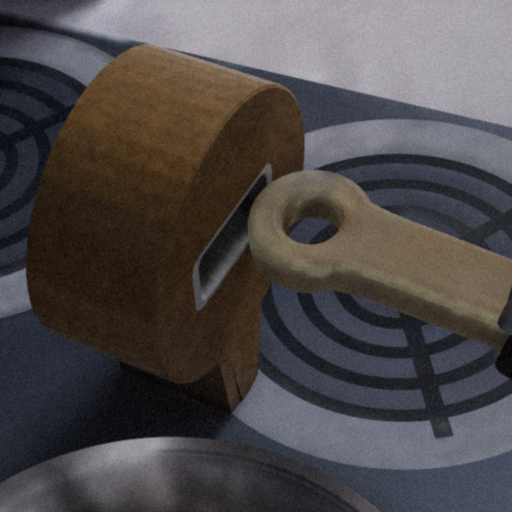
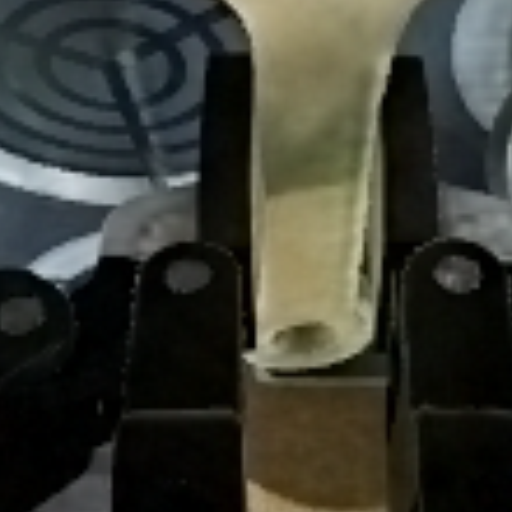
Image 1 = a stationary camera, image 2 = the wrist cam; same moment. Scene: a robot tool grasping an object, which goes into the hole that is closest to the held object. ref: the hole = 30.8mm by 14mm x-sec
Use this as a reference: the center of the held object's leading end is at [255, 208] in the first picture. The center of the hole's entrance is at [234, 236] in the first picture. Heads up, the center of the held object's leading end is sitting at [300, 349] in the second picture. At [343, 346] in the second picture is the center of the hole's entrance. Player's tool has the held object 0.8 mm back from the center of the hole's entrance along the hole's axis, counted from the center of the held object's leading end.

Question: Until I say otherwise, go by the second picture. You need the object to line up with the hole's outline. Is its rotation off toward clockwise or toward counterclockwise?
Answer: It's off toward counterclockwise.
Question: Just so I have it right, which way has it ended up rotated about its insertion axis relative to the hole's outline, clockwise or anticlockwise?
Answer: Anticlockwise
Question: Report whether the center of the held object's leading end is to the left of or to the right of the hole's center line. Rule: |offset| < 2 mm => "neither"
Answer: Left
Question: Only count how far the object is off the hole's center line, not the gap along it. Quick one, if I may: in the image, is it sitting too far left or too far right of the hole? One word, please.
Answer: left
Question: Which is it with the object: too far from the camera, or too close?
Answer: Too close to the camera, 2 mm.
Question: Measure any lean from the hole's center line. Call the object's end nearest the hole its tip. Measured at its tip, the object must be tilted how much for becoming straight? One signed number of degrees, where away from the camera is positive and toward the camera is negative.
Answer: +3.7°
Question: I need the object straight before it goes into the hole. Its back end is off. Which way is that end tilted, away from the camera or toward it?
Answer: Away from the camera.
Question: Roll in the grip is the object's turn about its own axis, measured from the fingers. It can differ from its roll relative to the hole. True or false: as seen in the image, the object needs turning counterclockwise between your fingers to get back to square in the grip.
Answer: False
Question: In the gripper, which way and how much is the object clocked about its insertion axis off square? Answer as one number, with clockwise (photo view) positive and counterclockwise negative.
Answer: -7.2°
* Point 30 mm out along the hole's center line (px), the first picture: [358, 281]
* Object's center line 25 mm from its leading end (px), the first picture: [358, 249]
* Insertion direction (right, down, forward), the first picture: [-0.86, -0.33, 0.39]
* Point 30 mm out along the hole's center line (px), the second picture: [353, 279]
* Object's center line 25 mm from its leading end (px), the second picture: [304, 287]
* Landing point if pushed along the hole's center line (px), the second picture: [300, 350]
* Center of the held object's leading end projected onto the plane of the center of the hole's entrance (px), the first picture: [252, 207]
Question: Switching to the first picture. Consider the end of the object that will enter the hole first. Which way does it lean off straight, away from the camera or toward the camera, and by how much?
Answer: Toward the camera, 2.7°
